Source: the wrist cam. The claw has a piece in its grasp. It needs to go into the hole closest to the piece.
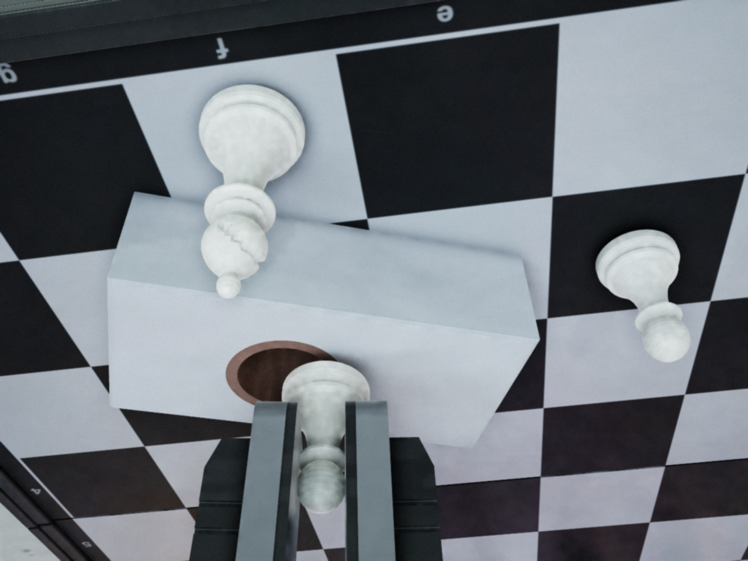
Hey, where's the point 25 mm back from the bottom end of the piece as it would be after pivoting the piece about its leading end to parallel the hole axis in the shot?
(322,514)
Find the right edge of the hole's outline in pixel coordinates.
(332,379)
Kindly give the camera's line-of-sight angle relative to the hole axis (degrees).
53°
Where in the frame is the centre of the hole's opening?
(285,378)
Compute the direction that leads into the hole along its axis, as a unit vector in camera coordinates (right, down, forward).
[-0.02, -0.72, 0.70]
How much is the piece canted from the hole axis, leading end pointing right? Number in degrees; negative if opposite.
1
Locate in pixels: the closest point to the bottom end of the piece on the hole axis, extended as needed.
(284,393)
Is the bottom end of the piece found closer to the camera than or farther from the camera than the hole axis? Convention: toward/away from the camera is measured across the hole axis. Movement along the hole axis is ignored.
closer
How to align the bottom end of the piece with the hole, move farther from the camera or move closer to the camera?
farther
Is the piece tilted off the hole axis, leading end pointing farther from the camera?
yes
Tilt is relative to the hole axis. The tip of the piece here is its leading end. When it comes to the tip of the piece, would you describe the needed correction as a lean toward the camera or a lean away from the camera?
Toward
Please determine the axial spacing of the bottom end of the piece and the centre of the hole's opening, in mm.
3.6 mm
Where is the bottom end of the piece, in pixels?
(326,388)
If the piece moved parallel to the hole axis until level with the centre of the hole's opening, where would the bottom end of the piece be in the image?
(326,373)
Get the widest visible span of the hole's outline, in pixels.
96 px
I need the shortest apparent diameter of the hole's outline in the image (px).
57 px
